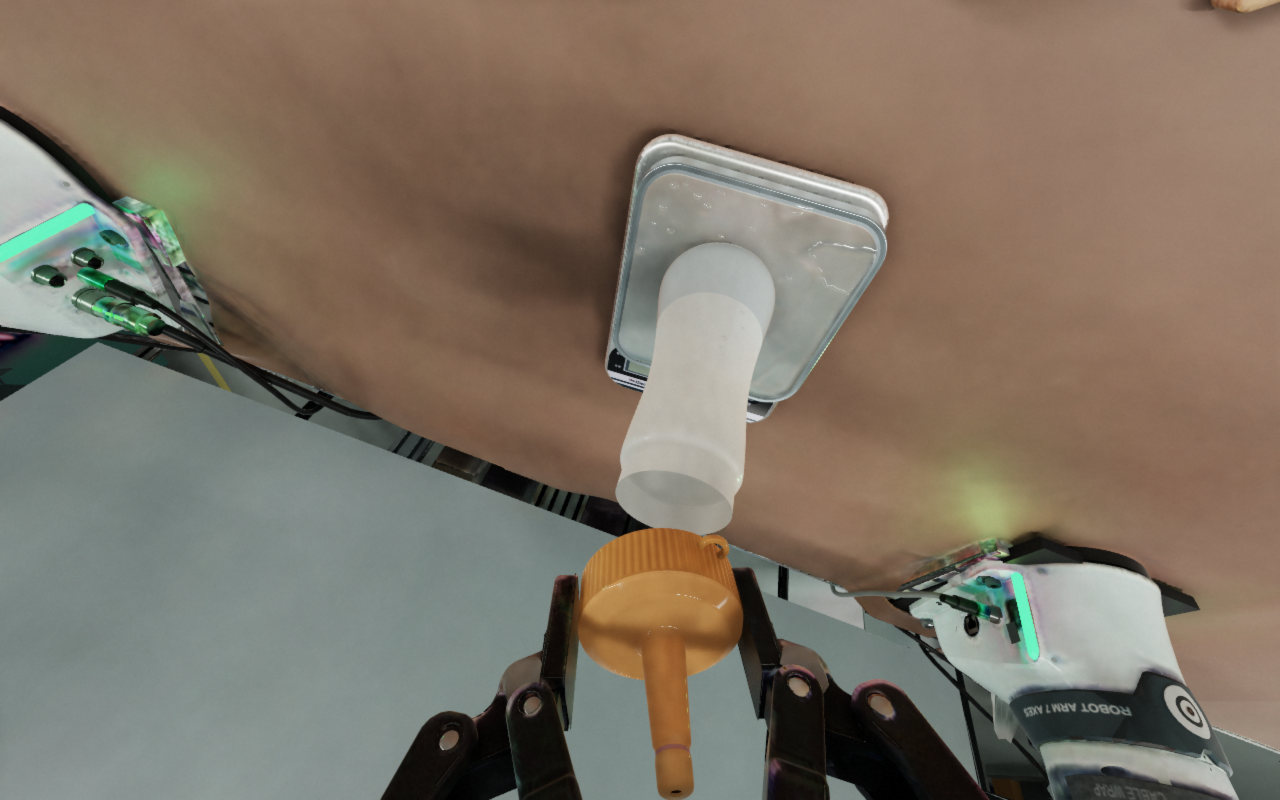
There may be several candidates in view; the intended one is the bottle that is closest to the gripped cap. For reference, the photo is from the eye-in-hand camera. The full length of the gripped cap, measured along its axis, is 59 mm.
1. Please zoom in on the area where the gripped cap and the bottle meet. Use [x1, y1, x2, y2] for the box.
[430, 240, 990, 800]
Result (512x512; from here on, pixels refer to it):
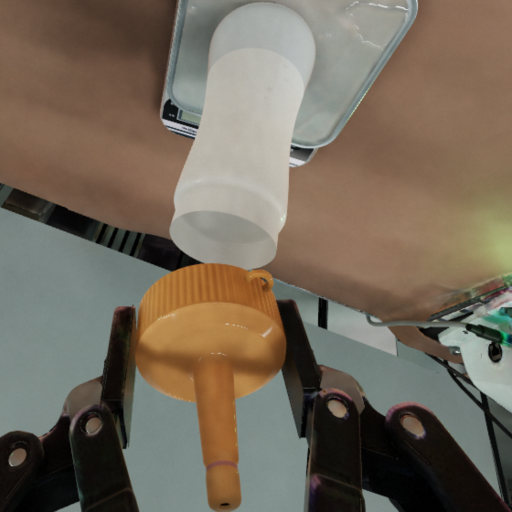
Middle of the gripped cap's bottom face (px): (207, 315)
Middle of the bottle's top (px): (226, 217)
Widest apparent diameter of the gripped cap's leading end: 138 px
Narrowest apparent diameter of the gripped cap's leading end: 97 px
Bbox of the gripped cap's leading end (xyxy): [138, 262, 276, 359]
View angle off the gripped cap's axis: 50°
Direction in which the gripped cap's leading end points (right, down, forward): [-0.04, -0.46, 0.89]
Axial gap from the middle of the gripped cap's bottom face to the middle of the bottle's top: 45.4 mm
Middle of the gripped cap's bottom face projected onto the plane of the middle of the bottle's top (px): (228, 217)
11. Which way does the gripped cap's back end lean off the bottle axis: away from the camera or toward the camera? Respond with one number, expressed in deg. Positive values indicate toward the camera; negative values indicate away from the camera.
+22
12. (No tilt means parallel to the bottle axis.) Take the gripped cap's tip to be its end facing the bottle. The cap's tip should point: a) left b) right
b
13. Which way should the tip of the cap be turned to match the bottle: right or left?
Right
